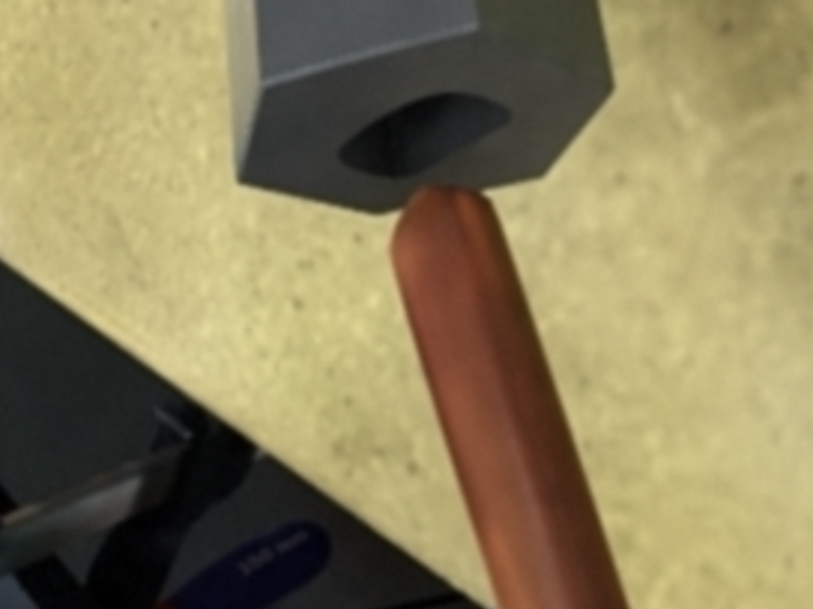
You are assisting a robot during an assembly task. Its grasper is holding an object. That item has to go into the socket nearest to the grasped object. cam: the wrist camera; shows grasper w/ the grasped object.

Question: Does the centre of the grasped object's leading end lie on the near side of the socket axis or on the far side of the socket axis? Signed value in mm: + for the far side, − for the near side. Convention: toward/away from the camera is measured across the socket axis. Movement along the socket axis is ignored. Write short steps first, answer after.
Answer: Leading end at (427, 190), socket at (419, 135)
Gap along the axis ≈ 5.9 mm
Pushed straight in, it lands at (419, 135)
Its miss has a component of 0.5 px to the far side
Scale that way ≈ 4.74 px/mm
Offset = 0.5 / 4.74 = 0.1 mm
Final answer: 0.1
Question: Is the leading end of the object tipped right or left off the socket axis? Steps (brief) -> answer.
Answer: Leading end at (427, 190)
30 mm back along its center line: (522, 484)
If it were straight, that would be at (471, 499)
The difference has a component of 51.9 px right
At about 11.49 px/mm, that's 51.9 / 11.49 = 4.5 mm
Its back end leans asin(4.5 / 30) = 9° that way, so its leading end points left
Final answer: left
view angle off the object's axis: 62°
